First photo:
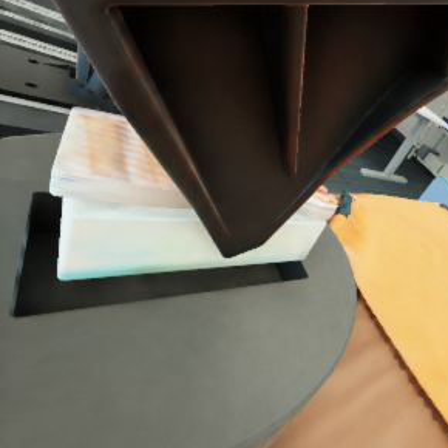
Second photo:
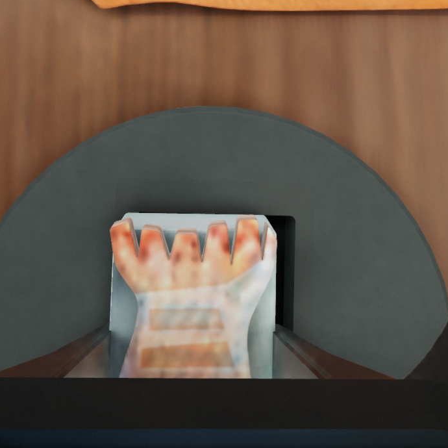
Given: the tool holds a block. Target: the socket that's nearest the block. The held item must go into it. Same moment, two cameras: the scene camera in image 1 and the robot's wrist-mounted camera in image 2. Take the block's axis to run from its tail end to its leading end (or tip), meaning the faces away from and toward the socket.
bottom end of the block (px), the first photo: (203,230)
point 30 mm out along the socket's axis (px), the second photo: (214,420)
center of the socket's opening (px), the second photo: (209,361)
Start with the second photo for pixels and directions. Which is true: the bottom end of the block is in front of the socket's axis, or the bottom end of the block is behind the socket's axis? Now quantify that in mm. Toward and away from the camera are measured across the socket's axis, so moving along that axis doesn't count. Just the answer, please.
3.5 mm in front
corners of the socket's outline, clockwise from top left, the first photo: (32,191), (275,208), (309,278), (7,318)
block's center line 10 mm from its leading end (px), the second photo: (191,366)
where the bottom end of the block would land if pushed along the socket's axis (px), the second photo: (191,348)
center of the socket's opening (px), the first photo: (194,242)
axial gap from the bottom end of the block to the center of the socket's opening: 1.2 mm
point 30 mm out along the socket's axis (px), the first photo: (223,173)
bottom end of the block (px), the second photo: (191,350)
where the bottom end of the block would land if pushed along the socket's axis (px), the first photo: (202,232)
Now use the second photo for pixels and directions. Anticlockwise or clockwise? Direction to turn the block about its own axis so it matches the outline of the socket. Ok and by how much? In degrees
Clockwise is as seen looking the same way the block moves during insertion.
1 degree clockwise
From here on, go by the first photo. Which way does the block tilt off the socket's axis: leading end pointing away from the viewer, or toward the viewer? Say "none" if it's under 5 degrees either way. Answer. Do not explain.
none
